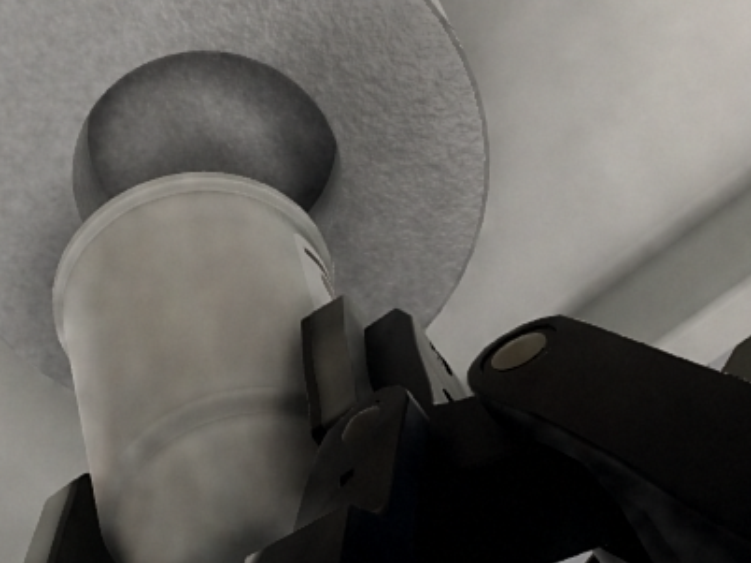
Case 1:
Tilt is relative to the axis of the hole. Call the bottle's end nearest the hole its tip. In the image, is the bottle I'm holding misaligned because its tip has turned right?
No
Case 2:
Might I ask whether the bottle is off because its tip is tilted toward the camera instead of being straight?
Yes
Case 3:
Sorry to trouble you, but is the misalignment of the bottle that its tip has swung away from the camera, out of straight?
No
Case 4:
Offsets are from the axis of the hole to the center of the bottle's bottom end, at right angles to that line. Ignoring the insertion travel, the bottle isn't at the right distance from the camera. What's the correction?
Bring it closer to the camera.
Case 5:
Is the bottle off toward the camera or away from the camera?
away from the camera
